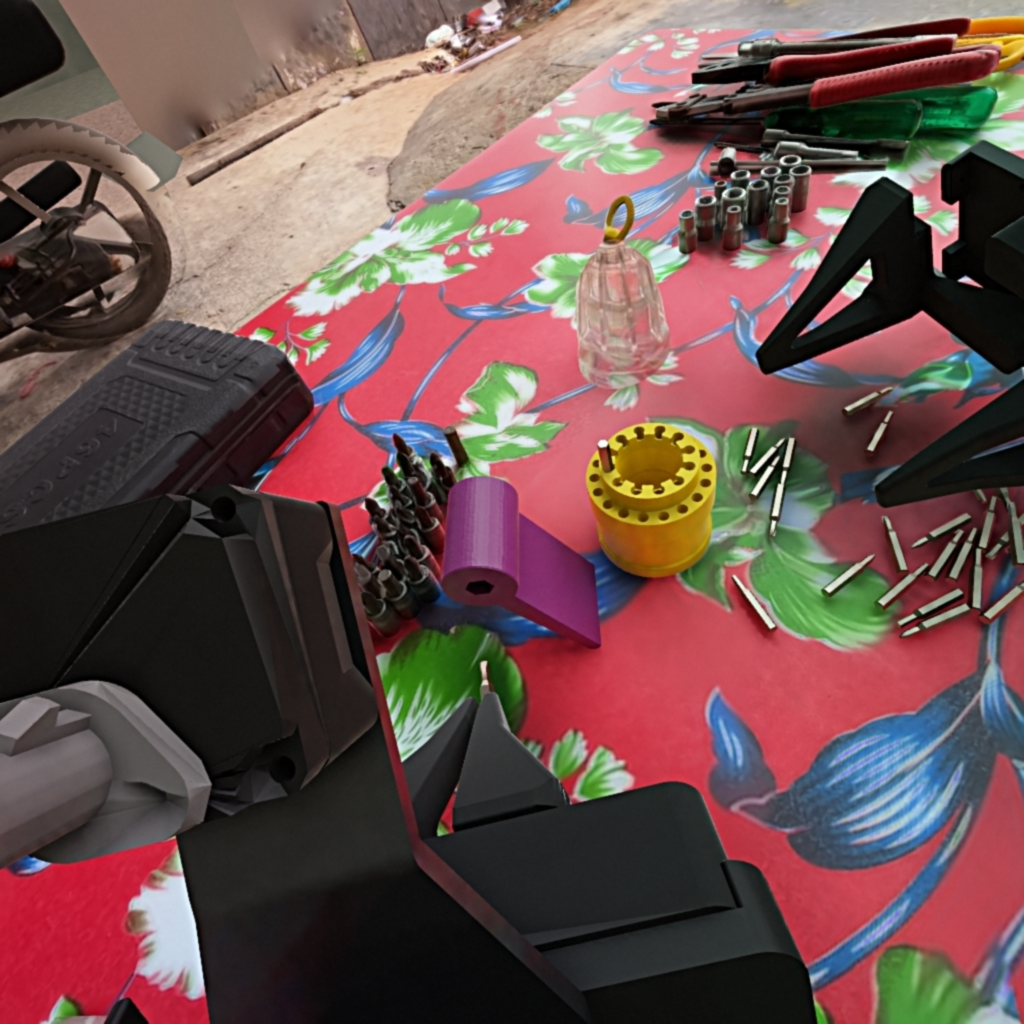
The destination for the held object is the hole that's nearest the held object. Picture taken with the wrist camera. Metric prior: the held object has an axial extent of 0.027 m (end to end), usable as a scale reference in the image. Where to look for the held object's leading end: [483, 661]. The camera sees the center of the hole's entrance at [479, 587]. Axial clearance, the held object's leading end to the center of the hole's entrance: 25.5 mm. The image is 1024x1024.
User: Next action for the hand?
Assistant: Tilt the held object's back end 8° left and 5° farther from the camera, pivoting on its leading end. Shift the held object 2.2 mm left and 3.1 mm closer to the camera. Then guide it straight in.
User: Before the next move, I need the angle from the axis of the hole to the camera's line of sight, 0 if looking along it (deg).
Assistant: 60
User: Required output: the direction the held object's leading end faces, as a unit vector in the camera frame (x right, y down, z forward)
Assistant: [-0.14, -0.74, 0.66]
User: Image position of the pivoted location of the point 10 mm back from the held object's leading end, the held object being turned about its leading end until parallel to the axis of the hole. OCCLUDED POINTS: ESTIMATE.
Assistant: [482, 692]
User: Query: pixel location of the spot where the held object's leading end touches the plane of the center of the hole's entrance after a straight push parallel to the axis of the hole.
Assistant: [485, 592]
